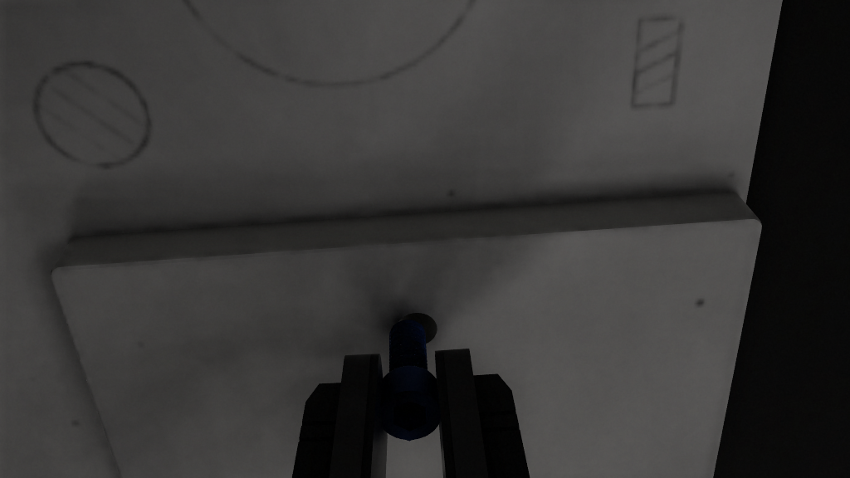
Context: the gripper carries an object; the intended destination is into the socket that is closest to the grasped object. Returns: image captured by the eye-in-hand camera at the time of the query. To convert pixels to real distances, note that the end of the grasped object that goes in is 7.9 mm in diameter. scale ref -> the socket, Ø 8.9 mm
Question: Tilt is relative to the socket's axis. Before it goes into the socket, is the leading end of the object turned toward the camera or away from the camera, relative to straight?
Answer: away
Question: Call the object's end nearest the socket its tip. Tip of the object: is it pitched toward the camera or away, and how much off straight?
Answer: Away, 3°
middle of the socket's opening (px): (416, 329)
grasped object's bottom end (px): (407, 333)
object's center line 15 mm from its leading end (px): (408, 374)
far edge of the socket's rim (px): (417, 345)
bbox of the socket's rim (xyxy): [396, 313, 436, 345]
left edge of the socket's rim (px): (396, 331)
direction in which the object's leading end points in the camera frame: [-0.04, -0.47, 0.88]
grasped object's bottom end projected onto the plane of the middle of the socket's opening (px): (407, 328)
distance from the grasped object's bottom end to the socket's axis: 2.2 mm
